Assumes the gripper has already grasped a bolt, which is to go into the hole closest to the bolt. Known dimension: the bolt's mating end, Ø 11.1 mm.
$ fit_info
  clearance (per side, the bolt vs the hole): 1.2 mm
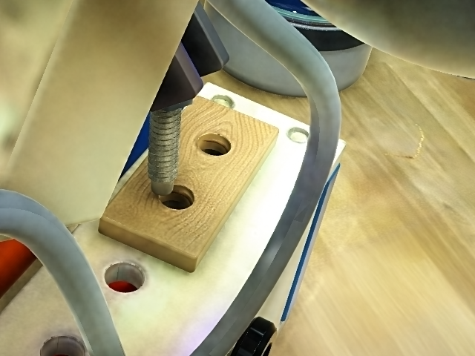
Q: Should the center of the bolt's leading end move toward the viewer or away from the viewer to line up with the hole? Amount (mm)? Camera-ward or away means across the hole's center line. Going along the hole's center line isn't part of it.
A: Away, 0.8 mm
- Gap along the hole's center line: 2.9 mm
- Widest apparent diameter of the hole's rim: 36 px
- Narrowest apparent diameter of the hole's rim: 24 px
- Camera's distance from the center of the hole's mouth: 37.8 cm
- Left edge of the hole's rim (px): x=158, y=193
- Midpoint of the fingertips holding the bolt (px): x=189, y=85
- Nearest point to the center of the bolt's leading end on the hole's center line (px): x=177, y=191

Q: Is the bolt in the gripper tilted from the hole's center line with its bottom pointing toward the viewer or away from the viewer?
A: Toward

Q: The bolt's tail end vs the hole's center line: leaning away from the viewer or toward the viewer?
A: Away
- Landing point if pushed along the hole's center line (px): x=160, y=195
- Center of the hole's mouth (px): x=176, y=196

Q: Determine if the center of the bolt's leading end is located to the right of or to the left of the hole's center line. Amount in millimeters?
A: Left, 5.9 mm

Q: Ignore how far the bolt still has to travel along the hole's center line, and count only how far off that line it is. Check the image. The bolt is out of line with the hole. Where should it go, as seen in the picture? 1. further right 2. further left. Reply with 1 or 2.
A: 1

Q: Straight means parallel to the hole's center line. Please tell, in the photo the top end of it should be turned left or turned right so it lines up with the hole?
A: right

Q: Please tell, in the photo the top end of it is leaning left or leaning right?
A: left
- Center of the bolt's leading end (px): x=161, y=189
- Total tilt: 8°
